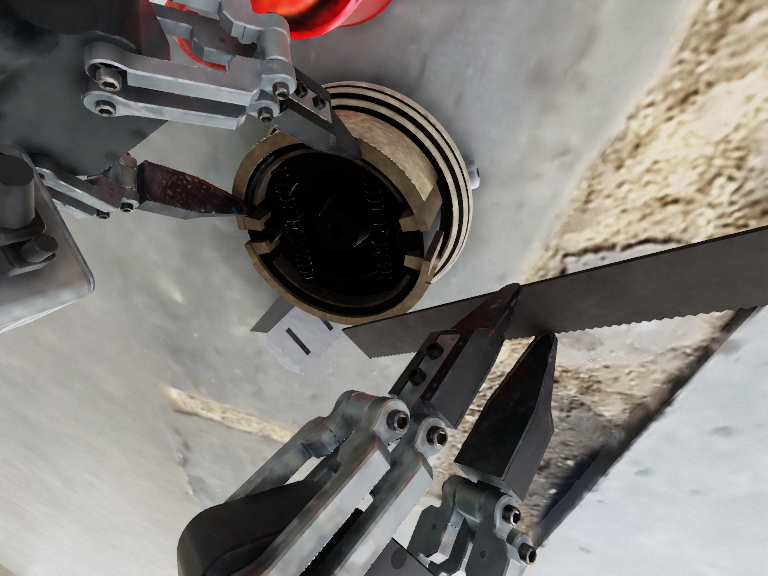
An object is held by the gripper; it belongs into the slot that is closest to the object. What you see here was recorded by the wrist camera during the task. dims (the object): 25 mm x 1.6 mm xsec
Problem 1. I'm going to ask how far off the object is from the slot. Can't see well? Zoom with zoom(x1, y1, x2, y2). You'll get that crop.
zoom(250, 190, 530, 470)
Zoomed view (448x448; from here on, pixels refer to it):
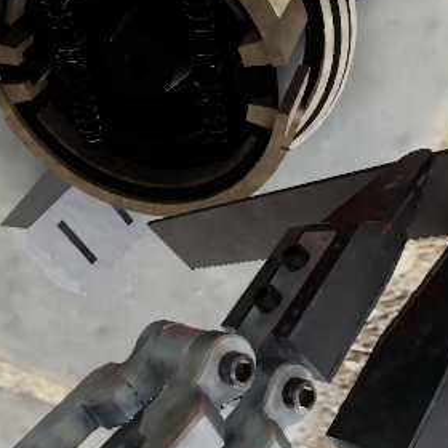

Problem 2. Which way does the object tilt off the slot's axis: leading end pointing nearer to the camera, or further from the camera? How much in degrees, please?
nearer, 4°

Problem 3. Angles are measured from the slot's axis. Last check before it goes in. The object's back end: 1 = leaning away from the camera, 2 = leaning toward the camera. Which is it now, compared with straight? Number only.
1

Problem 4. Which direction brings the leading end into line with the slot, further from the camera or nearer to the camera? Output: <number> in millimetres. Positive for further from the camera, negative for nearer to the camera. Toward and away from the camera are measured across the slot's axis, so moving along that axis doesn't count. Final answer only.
8.2

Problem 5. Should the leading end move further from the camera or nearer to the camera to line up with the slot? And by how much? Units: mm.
further, 8.2 mm

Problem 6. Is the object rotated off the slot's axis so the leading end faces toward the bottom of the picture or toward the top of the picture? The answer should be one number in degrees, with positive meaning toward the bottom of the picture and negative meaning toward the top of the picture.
10

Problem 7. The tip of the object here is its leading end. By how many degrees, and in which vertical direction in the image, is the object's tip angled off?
10° down

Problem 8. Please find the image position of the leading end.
[170, 246]

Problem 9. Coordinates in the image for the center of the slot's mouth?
[77, 242]

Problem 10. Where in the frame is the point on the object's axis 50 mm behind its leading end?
[267, 228]

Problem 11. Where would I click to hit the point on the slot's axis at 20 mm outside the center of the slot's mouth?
[94, 245]

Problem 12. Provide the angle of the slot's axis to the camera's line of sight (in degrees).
23°

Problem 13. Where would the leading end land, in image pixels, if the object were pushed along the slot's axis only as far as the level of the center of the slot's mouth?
[63, 233]

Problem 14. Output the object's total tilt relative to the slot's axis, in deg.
11°
